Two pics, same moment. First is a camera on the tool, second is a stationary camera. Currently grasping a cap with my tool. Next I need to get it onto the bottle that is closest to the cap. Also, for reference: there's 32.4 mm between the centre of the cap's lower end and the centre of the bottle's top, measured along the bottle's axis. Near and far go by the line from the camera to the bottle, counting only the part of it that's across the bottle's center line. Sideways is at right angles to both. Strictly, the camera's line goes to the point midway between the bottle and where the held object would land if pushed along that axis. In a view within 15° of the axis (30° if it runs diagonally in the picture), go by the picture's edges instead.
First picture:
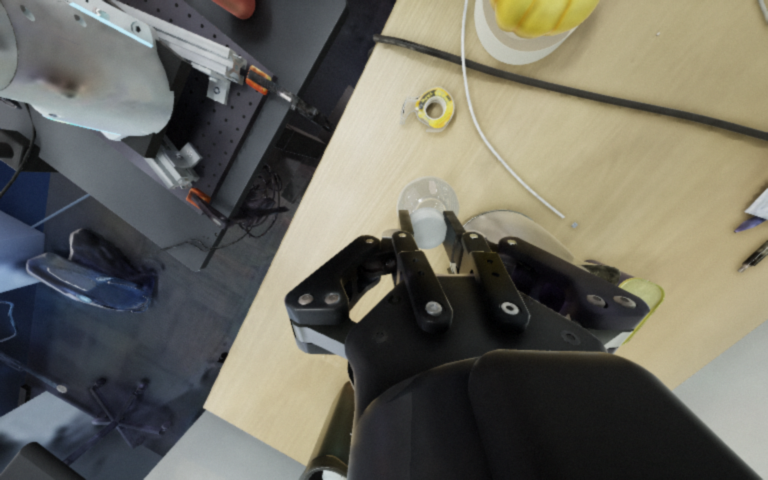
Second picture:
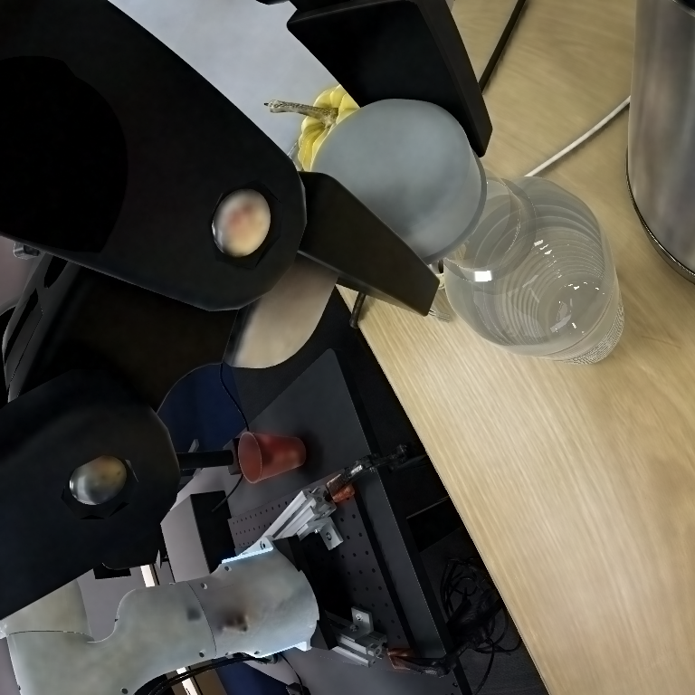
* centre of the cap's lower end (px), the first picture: (425, 225)
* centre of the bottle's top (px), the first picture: (430, 213)
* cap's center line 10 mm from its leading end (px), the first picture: (427, 232)
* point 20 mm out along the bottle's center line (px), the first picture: (432, 217)
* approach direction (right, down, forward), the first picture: [0.12, -0.25, 0.96]
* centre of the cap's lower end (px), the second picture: (406, 193)
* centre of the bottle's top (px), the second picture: (476, 222)
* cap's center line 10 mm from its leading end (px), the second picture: (385, 165)
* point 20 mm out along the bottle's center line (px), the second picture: (434, 190)
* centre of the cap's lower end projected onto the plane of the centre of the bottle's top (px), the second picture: (484, 246)
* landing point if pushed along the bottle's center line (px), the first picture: (423, 218)

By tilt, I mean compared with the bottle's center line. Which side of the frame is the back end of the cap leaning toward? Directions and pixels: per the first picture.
Right

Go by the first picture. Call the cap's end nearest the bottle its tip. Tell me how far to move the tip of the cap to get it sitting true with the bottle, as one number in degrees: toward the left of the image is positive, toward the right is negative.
-6°

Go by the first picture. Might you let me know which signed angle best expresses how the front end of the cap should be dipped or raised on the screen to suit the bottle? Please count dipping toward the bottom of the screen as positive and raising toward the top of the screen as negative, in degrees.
+18°

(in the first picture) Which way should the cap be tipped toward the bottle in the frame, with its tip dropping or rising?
dropping

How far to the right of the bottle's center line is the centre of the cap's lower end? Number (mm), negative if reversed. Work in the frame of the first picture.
-6.0

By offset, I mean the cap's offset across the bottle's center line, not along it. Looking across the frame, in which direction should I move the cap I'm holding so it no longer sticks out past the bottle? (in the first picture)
To the right.

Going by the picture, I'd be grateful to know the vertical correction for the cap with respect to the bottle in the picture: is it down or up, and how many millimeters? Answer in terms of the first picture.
Up, 4.2 mm

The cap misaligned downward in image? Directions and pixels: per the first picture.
Yes
